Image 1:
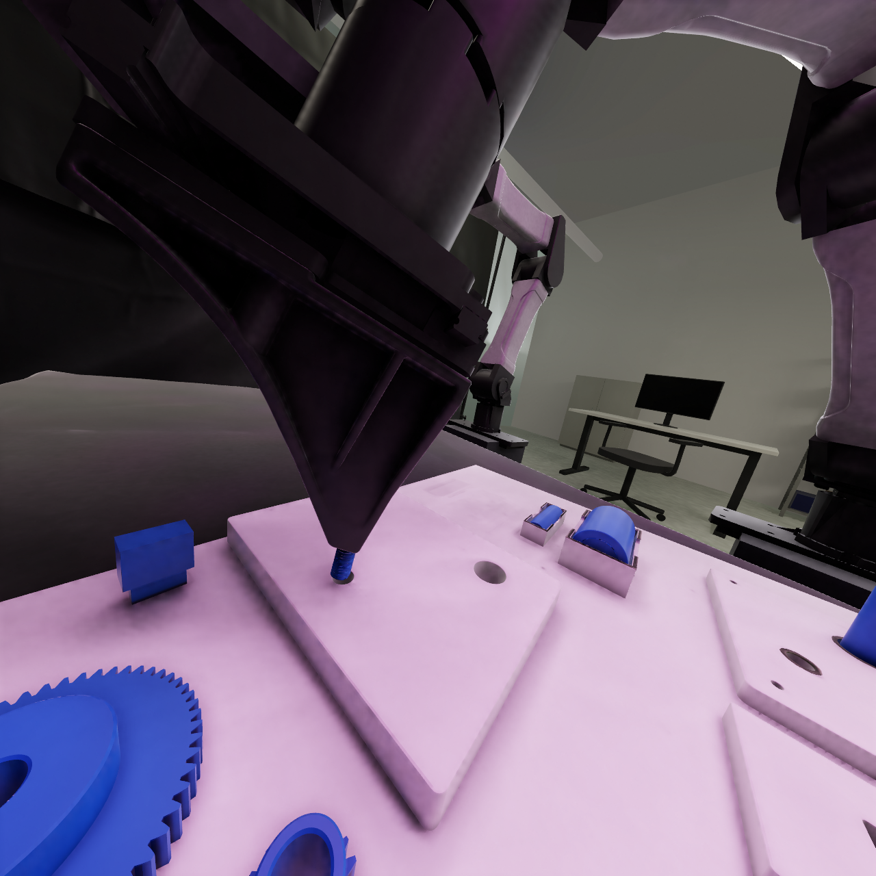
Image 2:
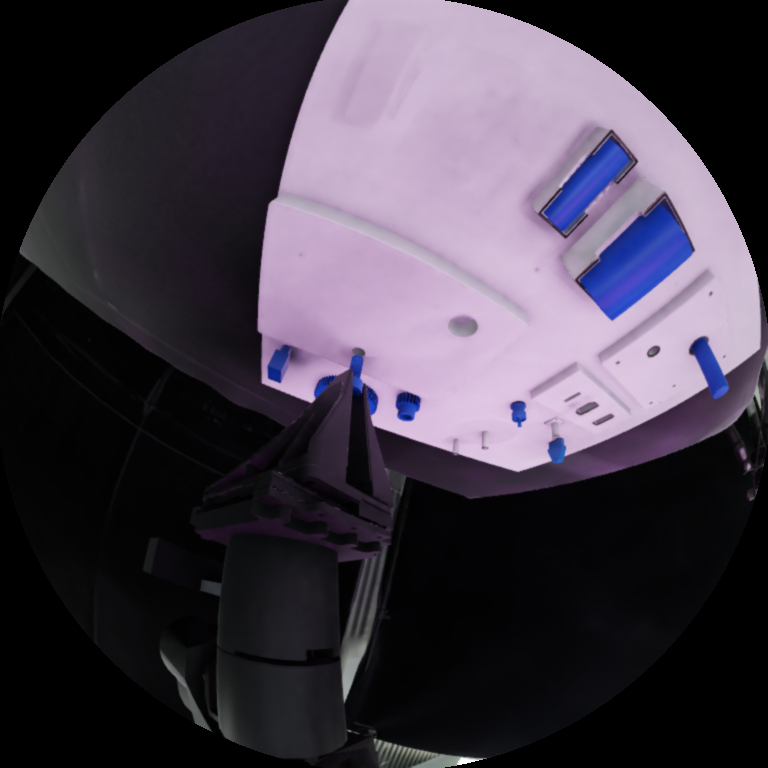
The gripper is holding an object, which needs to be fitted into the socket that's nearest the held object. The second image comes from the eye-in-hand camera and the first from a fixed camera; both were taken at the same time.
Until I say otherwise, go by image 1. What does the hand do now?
Swing the object's tail end 7.7° left, pivoting on its leading end. Shift the object 0.15 cm right and 0.27 cm away from the camera. Then guide it straight in.
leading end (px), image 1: [339, 574]
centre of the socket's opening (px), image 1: [343, 576]
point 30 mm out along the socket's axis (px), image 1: [350, 516]
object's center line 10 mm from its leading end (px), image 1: [345, 554]
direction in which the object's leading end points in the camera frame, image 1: [-0.30, 0.94, 0.18]
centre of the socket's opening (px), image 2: [358, 352]
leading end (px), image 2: [357, 359]
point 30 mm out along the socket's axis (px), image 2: [346, 388]
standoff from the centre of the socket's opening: 0.34 cm
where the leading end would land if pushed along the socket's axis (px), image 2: [358, 355]
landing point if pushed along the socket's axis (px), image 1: [339, 580]

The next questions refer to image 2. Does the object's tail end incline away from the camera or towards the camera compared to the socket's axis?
towards
